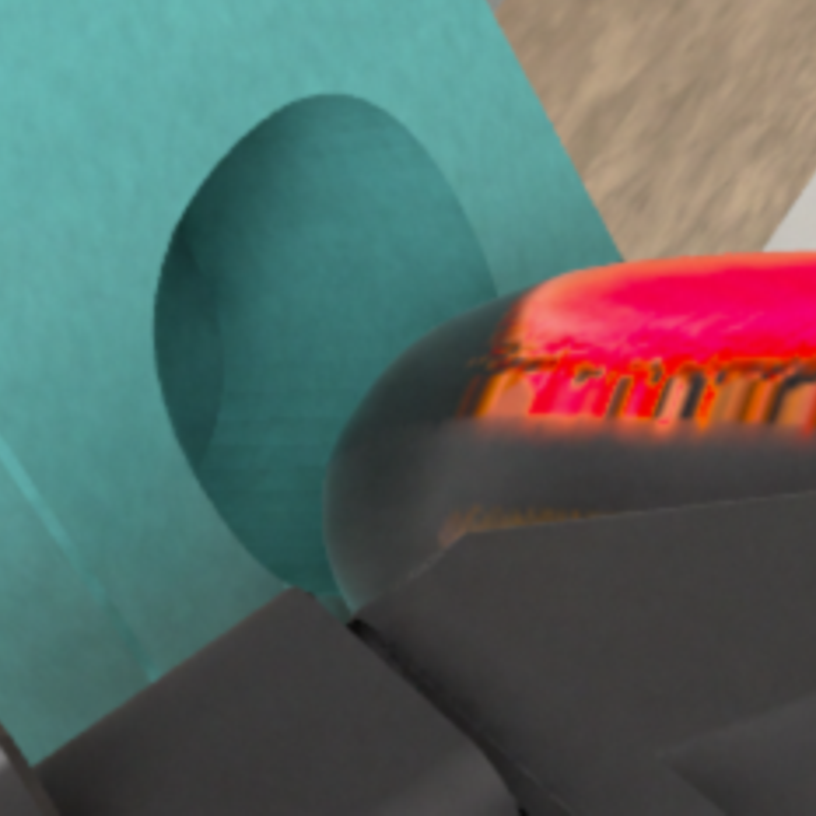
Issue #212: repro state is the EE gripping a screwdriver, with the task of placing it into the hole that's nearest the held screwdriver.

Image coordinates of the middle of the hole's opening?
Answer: (341, 342)
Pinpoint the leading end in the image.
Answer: (387, 501)
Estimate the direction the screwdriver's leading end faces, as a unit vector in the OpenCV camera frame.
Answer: [-0.83, 0.01, 0.55]
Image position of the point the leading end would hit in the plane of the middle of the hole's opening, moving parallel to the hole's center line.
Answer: (337, 501)
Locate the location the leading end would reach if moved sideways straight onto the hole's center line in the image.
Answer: (390, 339)
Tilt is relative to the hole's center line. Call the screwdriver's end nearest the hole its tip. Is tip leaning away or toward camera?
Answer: toward
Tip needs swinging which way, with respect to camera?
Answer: Away from the camera.
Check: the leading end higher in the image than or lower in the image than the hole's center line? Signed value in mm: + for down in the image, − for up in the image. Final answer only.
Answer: 10.7
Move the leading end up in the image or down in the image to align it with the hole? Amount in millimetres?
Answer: up, 10.7 mm
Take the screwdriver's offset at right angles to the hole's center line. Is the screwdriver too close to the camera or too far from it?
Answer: Too close
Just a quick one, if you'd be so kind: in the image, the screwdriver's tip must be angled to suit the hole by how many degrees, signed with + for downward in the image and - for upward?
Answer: +4°
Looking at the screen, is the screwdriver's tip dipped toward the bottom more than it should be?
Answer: No
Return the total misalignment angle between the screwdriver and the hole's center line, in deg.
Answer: 8 degrees
